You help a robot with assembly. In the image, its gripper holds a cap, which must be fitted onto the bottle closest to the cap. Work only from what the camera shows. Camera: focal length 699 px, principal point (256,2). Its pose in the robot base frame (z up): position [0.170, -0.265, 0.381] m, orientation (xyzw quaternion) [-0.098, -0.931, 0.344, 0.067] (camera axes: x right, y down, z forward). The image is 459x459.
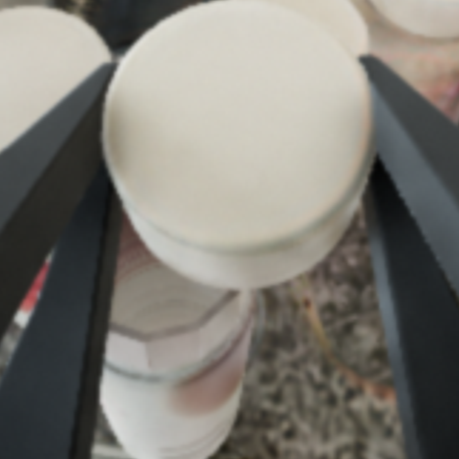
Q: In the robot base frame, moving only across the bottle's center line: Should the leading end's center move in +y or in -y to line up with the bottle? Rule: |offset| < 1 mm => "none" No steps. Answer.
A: +y
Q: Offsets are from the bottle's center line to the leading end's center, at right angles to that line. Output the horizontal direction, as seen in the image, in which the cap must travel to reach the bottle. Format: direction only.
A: left
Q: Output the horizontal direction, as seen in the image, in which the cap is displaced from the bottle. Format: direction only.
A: right
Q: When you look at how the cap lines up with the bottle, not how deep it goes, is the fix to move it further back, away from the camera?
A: No
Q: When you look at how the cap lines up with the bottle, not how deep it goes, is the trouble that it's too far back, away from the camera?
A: Yes
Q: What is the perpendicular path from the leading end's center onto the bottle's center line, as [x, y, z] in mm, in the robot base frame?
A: [15.4, 3.8, 0.0]
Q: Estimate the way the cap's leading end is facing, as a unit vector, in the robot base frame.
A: [-0.08, -0.11, -0.99]
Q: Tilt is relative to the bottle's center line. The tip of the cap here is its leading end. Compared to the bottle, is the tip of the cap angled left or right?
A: Right.
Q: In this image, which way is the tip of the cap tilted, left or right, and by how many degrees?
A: Right, 3 degrees
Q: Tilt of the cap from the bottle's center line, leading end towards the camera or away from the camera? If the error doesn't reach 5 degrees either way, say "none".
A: away
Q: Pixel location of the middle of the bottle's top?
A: (157,237)
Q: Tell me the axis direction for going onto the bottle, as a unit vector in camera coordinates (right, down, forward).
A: [-0.06, 0.65, 0.75]
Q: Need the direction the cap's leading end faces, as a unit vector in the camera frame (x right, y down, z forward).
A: [0.00, 0.56, 0.83]
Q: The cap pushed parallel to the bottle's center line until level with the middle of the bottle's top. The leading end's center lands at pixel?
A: (239,200)
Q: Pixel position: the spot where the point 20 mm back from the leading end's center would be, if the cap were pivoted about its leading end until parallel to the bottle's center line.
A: (247,101)
